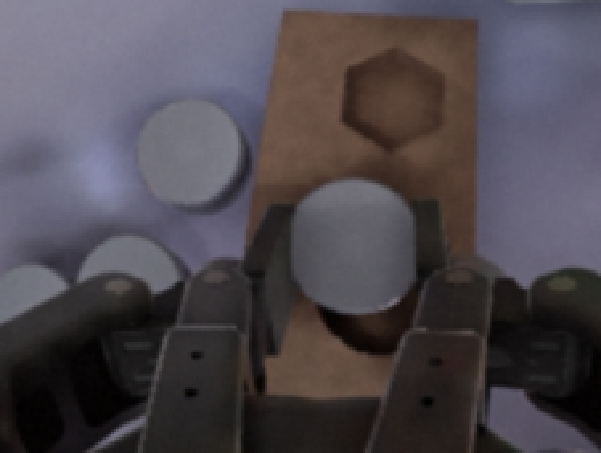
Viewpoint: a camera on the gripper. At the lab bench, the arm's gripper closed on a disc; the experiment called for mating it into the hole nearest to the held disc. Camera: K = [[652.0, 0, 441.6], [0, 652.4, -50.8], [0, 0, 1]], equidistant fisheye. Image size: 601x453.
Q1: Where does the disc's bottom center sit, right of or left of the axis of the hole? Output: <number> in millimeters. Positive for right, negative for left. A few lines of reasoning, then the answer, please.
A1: Bottom at (359, 251), hole at (379, 291)
Gap along the axis ≈ 4.4 mm
Pushed straight in, it lands at (360, 254)
Its miss has a component of 19.9 px left
Scale that way ≈ 3.74 px/mm
Offset = 19.9 / 3.74 = 5.3 mm
Final answer: -5.3

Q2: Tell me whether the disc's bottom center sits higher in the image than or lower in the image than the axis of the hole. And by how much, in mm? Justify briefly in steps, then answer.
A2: Bottom at (359, 251), hole at (379, 291)
Gap along the axis ≈ 4.4 mm
Pushed straight in, it lands at (360, 254)
Its miss has a component of 36.2 px up in the image
Scale that way ≈ 3.57 px/mm
Offset = 36.2 / 3.57 = 10.1 mm
Final answer: Higher, 10.1 mm

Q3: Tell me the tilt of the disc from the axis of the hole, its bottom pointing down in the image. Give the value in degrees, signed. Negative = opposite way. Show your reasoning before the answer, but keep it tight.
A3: Bottom at (359, 251)
10 mm back along its center line: (355, 247)
If it were straight, that would be at (355, 244)
The difference has a component of 2.8 px down in the image
At about 3.82 px/mm, that's 2.8 / 3.82 = 0.7 mm
Its top leans asin(0.7 / 10) = 4° that way, so its bottom points up in the image
Final answer: -4
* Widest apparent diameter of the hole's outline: 132 px
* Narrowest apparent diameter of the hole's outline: 124 px
